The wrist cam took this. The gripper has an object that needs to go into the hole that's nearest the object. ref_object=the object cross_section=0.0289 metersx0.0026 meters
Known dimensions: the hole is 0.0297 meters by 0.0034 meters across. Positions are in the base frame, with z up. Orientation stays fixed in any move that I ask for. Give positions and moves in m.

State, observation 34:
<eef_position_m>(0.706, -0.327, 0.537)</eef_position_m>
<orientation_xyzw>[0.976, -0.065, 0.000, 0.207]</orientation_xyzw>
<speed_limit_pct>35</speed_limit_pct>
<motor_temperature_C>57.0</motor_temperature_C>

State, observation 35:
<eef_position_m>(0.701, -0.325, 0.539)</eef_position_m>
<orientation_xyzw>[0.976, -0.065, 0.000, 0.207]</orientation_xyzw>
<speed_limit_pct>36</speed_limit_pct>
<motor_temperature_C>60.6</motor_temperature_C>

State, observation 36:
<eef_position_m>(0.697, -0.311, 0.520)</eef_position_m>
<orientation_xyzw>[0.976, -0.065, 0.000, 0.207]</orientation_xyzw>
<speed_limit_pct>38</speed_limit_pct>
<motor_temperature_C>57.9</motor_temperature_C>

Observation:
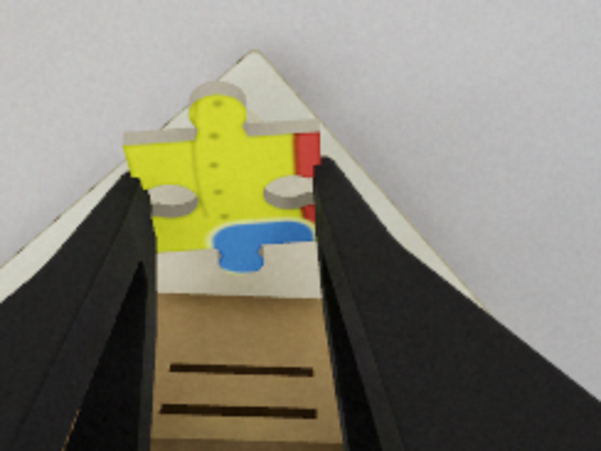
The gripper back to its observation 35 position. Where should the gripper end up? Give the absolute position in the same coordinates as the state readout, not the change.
(0.701, -0.325, 0.539)
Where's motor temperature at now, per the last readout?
57.9 C
